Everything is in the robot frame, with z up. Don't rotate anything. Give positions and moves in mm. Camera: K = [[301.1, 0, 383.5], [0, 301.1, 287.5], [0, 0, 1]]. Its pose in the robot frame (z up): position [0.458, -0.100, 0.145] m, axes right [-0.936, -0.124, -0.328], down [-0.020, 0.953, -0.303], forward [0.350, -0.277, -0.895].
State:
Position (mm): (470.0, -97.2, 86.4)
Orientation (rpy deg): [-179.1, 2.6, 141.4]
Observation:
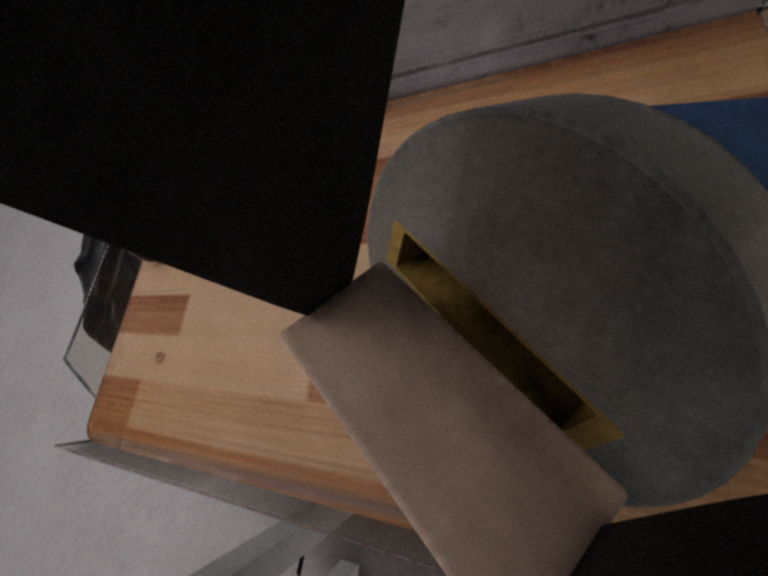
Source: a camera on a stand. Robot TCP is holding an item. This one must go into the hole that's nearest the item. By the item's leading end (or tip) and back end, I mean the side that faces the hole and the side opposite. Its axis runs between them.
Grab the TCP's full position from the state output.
(470.0, -97.2, 86.4)

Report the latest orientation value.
[-179.1, 2.6, 141.4]
